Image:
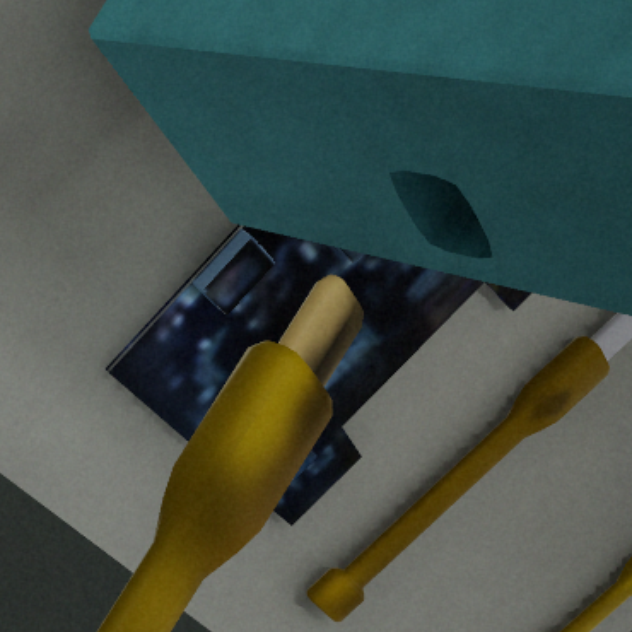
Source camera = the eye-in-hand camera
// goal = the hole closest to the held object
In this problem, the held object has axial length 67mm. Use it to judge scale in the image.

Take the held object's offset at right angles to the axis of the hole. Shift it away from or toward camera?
Away
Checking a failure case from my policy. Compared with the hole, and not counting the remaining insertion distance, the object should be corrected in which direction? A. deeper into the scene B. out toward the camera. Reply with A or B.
A
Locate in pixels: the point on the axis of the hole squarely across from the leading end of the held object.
(364, 342)
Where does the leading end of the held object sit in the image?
(346, 294)
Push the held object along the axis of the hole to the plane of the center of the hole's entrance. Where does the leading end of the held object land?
(429, 158)
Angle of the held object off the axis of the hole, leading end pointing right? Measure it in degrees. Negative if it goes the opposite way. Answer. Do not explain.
0.7
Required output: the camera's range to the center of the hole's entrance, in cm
11.2 cm
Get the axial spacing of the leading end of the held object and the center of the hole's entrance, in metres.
0.0123
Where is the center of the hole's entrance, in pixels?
(441, 215)
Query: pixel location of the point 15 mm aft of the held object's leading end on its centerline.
(242, 459)
